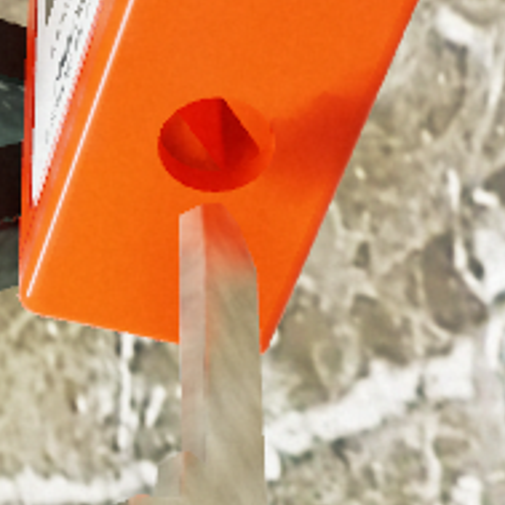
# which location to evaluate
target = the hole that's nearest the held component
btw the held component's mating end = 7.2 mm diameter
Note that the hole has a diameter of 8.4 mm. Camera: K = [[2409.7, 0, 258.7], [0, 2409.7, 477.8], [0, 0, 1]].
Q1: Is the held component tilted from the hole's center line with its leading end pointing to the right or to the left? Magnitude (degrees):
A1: 1° right

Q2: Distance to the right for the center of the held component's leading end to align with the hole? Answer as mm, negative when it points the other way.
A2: 0

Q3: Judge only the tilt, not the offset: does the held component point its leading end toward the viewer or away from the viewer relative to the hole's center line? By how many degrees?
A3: 0°

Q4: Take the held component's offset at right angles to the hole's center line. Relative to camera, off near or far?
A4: Far

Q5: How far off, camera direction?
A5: 3 mm too far from the camera.

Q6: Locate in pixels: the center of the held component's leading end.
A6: [217, 219]

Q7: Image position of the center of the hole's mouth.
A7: [216, 145]

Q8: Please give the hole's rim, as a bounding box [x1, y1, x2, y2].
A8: [157, 97, 274, 192]

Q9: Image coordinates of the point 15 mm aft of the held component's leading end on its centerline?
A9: [221, 359]

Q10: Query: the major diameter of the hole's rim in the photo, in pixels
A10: 117

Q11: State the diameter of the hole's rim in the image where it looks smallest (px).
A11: 95

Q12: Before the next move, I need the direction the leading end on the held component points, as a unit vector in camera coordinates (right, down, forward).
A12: [-0.03, -0.70, 0.72]

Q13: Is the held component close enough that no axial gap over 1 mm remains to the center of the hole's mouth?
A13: No

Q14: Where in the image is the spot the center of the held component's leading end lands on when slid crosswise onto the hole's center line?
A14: [218, 186]

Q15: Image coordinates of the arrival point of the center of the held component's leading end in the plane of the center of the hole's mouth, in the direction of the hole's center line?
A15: [215, 177]
